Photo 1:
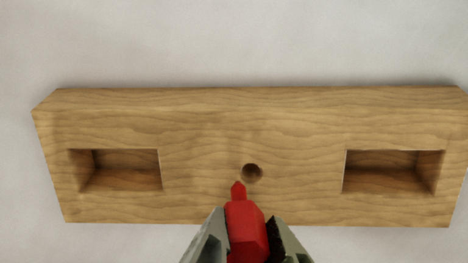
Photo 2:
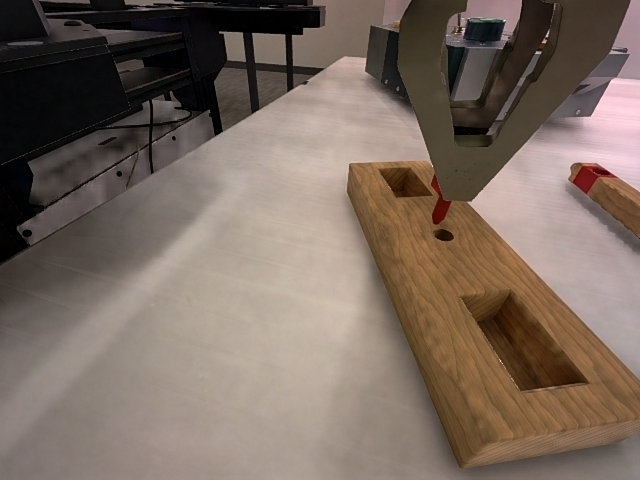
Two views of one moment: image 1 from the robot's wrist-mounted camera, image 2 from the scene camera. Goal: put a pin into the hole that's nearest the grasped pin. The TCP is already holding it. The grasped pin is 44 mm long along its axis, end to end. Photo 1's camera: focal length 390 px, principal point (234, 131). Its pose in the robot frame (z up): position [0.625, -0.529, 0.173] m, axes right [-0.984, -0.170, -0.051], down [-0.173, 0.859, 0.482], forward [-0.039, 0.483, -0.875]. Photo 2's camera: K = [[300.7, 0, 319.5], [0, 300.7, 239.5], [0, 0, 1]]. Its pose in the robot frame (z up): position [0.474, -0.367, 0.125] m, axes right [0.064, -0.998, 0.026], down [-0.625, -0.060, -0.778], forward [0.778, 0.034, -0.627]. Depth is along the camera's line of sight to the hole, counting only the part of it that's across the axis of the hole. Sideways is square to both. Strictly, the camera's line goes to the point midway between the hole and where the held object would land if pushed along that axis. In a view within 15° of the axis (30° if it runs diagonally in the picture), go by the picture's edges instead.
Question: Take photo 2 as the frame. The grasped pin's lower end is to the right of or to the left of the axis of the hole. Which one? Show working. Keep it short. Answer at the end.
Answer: Leading end at (435, 223), hole at (443, 235)
Gap along the axis ≈ 3.9 mm
Pushed straight in, it lands at (433, 228)
Its miss has a component of 11.1 px to the left
Scale that way ≈ 1.93 px/mm
Offset = 11.1 / 1.93 = 5.8 mm
Final answer: Left

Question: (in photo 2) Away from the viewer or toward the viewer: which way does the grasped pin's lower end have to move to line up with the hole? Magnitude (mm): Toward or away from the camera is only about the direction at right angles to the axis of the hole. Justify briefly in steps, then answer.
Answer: Photo 2: leading end at (435, 223), hole at (443, 235)
Photo 1: leading end at (237, 183), hole at (251, 173)
Let g be the gap along the axis, d the offset away from photo 2's camera, and s the offset to the right in photo 2
s ≈ -5.8 mm
In photo 2 it looks 4.9 mm out along the axis: 0.83 g + 0.56 d + 0.01 s = 4.9
In photo 1 it looks 4.7 mm out along the axis: 0.57 g - 0.45 d - 0.68 s = 4.7
Solving: g = 3.8 mm, d = 3.2 mm
Final answer: 3.2 mm toward

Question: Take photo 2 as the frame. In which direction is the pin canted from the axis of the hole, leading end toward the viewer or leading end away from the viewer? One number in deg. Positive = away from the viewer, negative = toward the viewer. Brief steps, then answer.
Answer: Leading end at (435, 223)
10 mm back along its center line: (441, 208)
If it were straight, that would be at (440, 207)
The difference has a component of 0.7 px toward the viewer
At about 0.96 px/mm, that's 0.7 / 0.96 = 0.7 mm
Its rear end leans asin(0.7 / 10) = 4° that way, so its leading end points away from the viewer
Final answer: 4

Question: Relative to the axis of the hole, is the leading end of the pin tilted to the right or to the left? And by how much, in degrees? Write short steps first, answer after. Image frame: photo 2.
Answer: Leading end at (435, 223)
10 mm back along its center line: (441, 208)
If it were straight, that would be at (440, 207)
The difference has a component of 1.1 px to the right
At about 2.01 px/mm, that's 1.1 / 2.01 = 0.5 mm
Its rear end leans asin(0.5 / 10) = 3° that way, so its leading end points to the left
Final answer: 3° left

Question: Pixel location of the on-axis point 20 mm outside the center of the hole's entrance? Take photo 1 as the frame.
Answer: (250, 201)

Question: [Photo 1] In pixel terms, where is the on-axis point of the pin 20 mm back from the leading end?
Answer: (240, 212)

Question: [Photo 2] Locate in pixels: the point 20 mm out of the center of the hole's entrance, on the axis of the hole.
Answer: (454, 203)

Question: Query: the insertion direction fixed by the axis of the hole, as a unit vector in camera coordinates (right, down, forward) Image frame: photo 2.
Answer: [-0.03, 0.78, 0.63]

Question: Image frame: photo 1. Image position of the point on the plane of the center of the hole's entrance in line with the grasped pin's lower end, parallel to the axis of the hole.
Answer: (238, 178)

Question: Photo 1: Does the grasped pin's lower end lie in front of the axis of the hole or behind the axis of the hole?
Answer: Behind

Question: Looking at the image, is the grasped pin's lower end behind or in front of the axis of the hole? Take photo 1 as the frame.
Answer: Behind

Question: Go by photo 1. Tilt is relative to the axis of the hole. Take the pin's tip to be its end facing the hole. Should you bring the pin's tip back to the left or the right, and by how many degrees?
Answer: The right, 5°

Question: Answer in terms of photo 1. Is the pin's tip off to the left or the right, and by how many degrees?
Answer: The left, 5°
